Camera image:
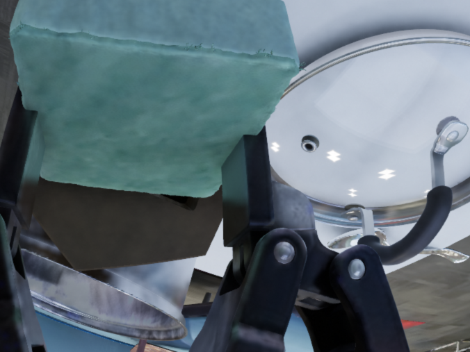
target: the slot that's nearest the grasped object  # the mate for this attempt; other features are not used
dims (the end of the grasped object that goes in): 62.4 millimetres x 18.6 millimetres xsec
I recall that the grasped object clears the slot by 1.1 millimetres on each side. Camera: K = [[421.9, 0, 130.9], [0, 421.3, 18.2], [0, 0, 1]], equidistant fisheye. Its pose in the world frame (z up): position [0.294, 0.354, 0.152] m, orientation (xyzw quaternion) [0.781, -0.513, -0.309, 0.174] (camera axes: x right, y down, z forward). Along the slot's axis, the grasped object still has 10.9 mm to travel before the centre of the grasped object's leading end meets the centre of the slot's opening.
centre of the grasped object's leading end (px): (128, 170)
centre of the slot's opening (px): (130, 157)
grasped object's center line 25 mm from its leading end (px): (134, 140)
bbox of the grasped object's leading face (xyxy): [48, 141, 205, 197]
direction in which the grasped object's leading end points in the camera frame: [-0.09, 0.68, 0.72]
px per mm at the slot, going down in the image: 2.5
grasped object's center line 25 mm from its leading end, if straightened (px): (133, 178)
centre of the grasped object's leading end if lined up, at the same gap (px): (132, 159)
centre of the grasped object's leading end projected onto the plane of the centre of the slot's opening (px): (126, 168)
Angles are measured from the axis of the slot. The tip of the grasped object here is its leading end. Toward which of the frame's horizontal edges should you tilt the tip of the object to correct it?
Toward the top edge
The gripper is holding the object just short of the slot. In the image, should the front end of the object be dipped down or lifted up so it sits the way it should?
up
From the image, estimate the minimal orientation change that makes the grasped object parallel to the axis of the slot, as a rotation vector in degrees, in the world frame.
[5, -26, -8]
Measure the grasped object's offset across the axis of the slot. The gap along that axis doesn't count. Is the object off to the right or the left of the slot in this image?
The left
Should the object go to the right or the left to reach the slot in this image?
The right
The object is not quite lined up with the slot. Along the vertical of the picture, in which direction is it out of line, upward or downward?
Downward
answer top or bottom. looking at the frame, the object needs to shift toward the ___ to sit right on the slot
top
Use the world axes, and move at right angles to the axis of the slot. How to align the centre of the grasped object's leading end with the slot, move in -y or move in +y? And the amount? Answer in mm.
0.5 mm +y
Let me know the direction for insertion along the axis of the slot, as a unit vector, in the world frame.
[-0.84, 0.00, -0.54]
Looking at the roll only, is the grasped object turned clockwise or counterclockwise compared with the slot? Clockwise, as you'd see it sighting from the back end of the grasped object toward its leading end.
counterclockwise
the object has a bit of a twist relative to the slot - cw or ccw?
ccw
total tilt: 27.9°
